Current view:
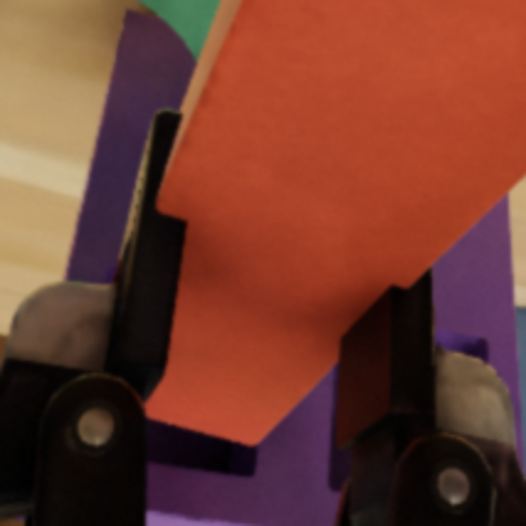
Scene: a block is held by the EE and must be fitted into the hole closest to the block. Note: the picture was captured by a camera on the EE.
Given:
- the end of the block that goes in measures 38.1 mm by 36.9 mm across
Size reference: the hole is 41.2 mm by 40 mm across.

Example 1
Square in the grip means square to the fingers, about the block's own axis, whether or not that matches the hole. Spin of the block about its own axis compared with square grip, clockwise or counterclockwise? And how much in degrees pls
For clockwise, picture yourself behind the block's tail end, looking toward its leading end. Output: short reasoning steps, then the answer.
Across its leading end, its midline runs from (109, 313) to (273, 360)
Square in the fingers, that would run from (107, 322) to (274, 352)
So it's rolled about 6° clockwise
So: 6° clockwise
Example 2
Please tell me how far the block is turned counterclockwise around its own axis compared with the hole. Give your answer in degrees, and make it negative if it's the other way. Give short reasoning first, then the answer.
Across its leading end, its midline runs from (109, 313) to (273, 360)
Matched to the hole, that would run from (107, 322) to (274, 352)
So it's rolled about 6° clockwise
So: -6
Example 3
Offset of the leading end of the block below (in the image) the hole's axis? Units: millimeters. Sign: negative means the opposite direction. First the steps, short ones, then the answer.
Leading end at (192, 337), hole at (179, 367)
Gap along the axis ≈ 11.8 mm
Pushed straight in, it lands at (181, 353)
Its miss has a component of 14.0 px toward the top of the picture
Scale that way ≈ 4.48 px/mm
Offset = 14.0 / 4.48 = 3.1 mm
So: -3.1
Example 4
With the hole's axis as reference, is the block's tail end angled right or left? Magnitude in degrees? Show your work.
Leading end at (192, 337)
50 mm back along its center line: (253, 241)
If it were straight, that would be at (255, 247)
The difference has a component of 2.5 px left
At about 5.63 px/mm, that's 2.5 / 5.63 = 0.4 mm
Its tail end leans asin(0.4 / 50) = 0° that way
So: 0°
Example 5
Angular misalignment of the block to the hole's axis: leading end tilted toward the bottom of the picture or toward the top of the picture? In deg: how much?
1° down
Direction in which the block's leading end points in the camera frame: [-0.29, 0.55, 0.79]
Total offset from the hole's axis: 3.1 mm
